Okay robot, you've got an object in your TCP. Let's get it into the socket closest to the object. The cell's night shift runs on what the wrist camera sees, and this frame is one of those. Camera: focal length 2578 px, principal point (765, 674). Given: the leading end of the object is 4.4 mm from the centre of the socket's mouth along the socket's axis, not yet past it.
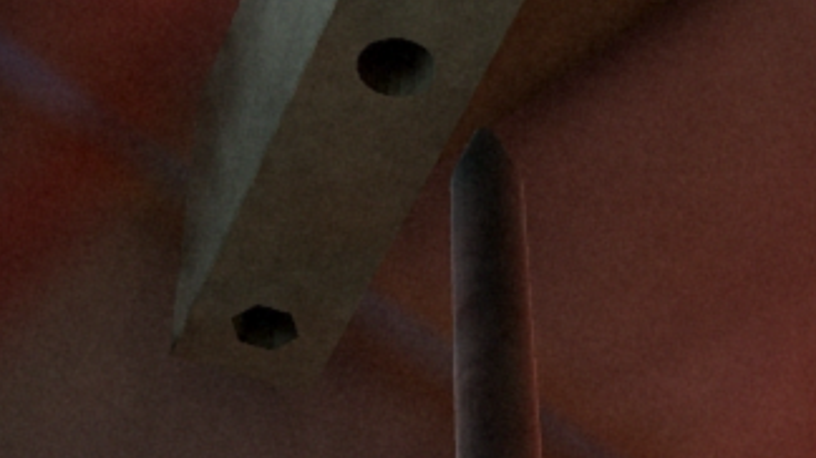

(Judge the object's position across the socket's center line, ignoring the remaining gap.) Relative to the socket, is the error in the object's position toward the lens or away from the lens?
Away from the lens
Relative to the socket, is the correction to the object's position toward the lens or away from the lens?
Toward the lens
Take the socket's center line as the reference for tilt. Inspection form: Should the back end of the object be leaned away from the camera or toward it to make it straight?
The back end should be leaned 18° away from the camera.
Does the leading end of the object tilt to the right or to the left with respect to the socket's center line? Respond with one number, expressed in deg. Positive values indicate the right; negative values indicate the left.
-1
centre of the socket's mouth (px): (396, 68)
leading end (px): (485, 138)
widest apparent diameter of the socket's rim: 81 px
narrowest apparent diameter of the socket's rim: 59 px
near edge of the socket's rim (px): (397, 37)
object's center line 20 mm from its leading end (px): (486, 262)
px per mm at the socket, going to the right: 12.8
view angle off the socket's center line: 43 degrees
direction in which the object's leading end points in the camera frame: [-0.09, -0.62, 0.78]
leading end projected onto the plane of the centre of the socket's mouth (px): (485, 99)
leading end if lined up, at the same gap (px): (394, 107)
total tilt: 18 degrees
